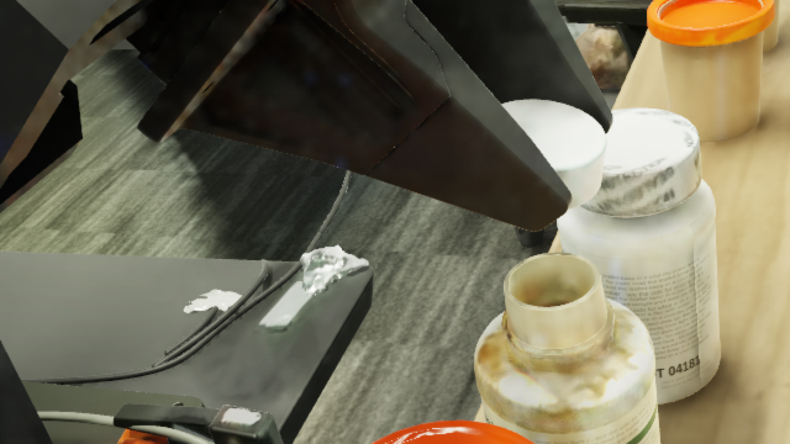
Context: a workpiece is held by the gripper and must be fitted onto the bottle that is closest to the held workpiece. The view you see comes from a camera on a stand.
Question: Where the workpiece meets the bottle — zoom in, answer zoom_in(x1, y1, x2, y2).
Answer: zoom_in(370, 50, 680, 360)
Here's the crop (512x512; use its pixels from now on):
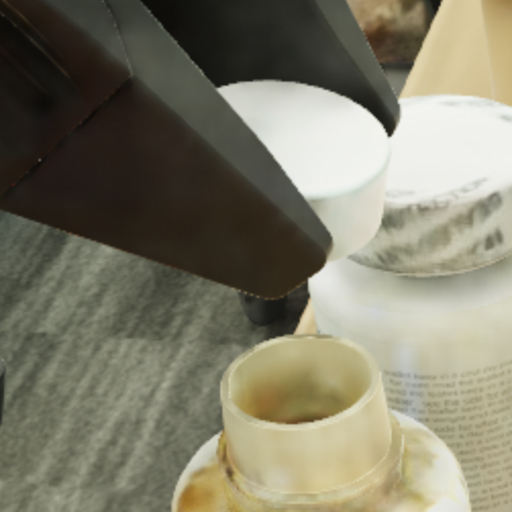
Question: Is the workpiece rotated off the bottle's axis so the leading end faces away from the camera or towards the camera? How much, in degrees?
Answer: Away, 5°
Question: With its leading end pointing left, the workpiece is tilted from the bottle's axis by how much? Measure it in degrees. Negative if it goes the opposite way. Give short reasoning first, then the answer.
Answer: Leading end at (273, 204)
10 mm back along its center line: (283, 138)
If it were straight, that would be at (263, 135)
The difference has a component of 19.2 px right
At about 8.16 px/mm, that's 19.2 / 8.16 = 2.4 mm
Its top leans asin(2.4 / 10) = 14° that way, so its leading end points left
Final answer: +14
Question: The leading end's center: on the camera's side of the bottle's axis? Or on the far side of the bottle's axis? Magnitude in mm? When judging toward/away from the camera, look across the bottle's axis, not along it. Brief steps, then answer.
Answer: Leading end at (273, 204), bottle at (299, 378)
Gap along the axis ≈ 28.0 mm
Pushed straight on, it lands at (298, 380)
Its miss has a component of 1.4 px towards the camera
Scale that way ≈ 4.38 px/mm
Offset = 1.4 / 4.38 = 0.3 mm
Final answer: Camera's side, 0.3 mm
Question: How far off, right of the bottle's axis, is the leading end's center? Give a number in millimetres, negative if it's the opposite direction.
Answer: -0.1
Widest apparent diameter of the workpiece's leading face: 216 px
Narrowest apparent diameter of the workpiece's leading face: 123 px
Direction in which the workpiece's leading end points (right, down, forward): [-0.04, 0.79, 0.62]
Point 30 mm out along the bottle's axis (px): (272, 189)
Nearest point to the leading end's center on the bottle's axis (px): (274, 203)
